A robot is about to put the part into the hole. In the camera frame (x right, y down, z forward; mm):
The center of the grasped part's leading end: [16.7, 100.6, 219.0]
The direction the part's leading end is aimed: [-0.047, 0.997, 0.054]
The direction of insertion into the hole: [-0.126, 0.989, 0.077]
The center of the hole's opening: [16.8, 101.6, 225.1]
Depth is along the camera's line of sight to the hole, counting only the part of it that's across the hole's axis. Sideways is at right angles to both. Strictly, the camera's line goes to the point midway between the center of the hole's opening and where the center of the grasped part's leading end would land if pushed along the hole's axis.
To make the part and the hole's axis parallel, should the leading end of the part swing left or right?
Left
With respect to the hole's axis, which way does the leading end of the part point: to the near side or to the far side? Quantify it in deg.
1° to the near side
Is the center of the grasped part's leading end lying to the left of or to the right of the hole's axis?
Right
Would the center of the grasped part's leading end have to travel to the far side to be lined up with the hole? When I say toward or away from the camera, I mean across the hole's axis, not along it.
Yes
